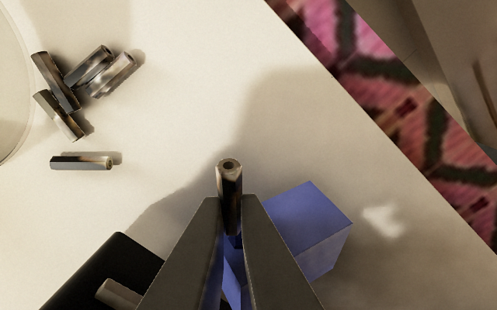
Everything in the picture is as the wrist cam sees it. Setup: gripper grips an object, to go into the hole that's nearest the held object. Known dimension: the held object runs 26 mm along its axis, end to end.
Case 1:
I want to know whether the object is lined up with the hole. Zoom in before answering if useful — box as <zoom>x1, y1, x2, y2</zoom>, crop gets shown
<zoom>160, 160, 280, 280</zoom>
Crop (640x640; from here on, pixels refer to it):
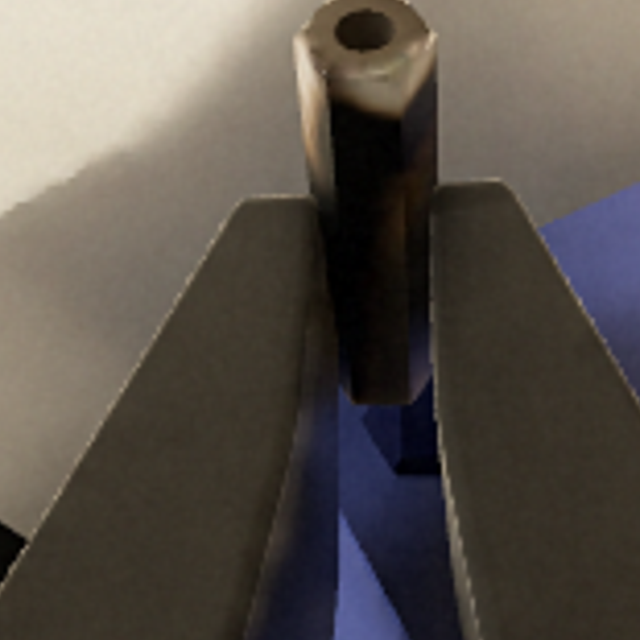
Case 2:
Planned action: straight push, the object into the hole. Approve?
No. Move the object 2.8 mm right and 1.7 mm toward the camera. Then push it straight in.
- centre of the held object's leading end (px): [383, 365]
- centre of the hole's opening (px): [434, 417]
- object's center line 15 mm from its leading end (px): [373, 192]
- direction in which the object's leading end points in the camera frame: [-0.01, 0.75, 0.66]
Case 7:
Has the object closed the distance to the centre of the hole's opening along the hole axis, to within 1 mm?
no
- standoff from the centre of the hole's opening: 2.7 mm
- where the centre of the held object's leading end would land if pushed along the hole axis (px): [384, 393]
